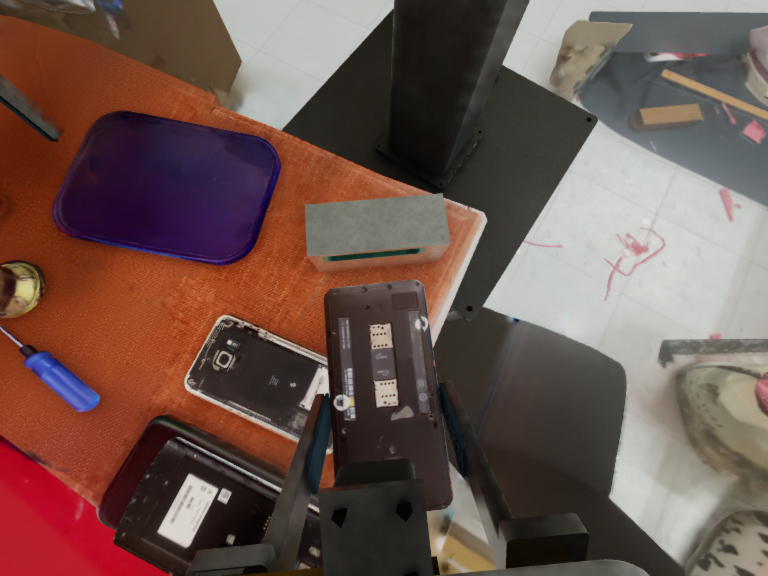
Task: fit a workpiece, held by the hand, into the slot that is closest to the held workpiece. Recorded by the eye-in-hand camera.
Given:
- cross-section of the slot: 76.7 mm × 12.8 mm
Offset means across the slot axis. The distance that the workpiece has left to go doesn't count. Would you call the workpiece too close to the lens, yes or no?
Yes

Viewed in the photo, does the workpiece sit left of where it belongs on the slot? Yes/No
Yes

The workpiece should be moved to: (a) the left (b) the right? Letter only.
b
